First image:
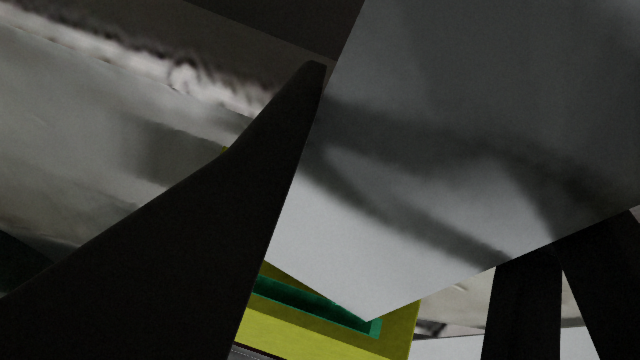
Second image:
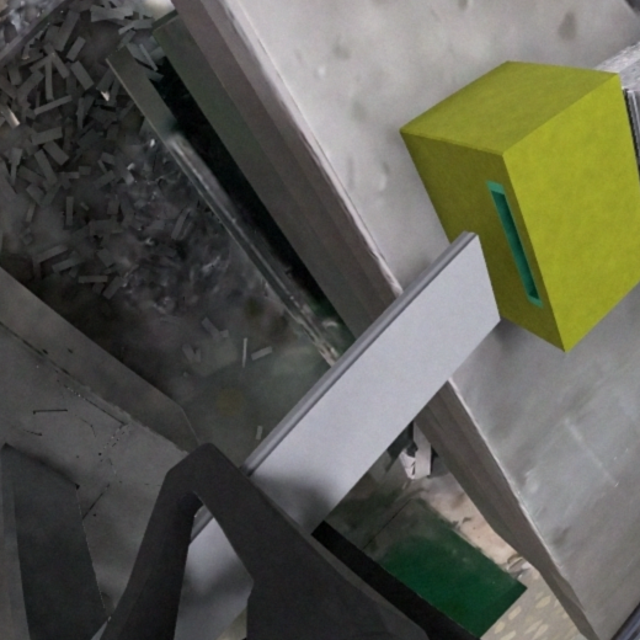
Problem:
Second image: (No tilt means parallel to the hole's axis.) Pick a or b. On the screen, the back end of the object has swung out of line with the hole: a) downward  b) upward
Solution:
a
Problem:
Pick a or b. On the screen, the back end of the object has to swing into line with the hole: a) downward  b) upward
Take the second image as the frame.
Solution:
b
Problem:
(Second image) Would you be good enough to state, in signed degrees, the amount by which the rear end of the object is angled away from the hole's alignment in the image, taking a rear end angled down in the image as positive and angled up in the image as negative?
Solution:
+6°
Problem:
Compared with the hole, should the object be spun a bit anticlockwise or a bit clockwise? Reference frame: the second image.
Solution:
anticlockwise
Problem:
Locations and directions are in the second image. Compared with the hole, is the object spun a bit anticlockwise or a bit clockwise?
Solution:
clockwise
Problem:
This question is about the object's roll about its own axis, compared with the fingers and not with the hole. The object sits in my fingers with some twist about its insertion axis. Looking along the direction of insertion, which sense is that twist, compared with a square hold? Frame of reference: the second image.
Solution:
Clockwise
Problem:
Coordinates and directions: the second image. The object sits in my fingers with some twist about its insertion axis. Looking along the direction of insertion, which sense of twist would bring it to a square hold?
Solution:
Counterclockwise
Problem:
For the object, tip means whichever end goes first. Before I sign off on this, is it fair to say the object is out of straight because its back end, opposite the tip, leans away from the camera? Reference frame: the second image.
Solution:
No
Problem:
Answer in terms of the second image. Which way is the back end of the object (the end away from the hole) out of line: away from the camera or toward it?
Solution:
Toward it
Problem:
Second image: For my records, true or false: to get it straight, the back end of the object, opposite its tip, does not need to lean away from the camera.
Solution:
False
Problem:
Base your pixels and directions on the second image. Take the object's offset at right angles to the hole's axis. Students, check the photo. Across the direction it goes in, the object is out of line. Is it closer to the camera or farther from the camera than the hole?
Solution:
Farther
